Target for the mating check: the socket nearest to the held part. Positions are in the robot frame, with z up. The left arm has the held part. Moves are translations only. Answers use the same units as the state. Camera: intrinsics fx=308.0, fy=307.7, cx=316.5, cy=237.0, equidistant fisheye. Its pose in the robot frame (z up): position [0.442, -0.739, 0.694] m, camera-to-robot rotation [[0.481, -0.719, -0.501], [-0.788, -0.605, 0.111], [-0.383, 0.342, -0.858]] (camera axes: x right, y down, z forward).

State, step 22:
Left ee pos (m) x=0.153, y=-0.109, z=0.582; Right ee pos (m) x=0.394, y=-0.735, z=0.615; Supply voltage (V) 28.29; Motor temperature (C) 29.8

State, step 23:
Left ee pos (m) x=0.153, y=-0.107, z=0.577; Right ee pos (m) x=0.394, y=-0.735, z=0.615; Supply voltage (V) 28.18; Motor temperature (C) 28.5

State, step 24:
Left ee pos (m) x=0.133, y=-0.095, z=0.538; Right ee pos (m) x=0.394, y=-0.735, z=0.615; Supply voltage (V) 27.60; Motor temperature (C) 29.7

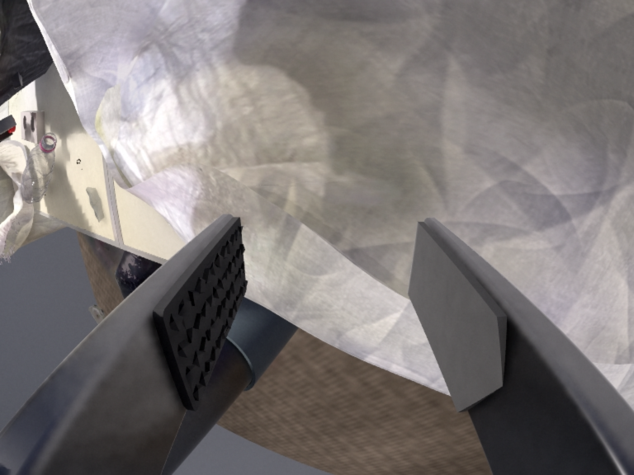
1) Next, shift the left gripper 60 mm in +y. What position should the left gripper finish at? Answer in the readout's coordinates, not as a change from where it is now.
x=0.133, y=-0.035, z=0.538
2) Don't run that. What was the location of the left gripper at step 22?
x=0.153, y=-0.109, z=0.582
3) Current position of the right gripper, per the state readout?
x=0.394, y=-0.735, z=0.615
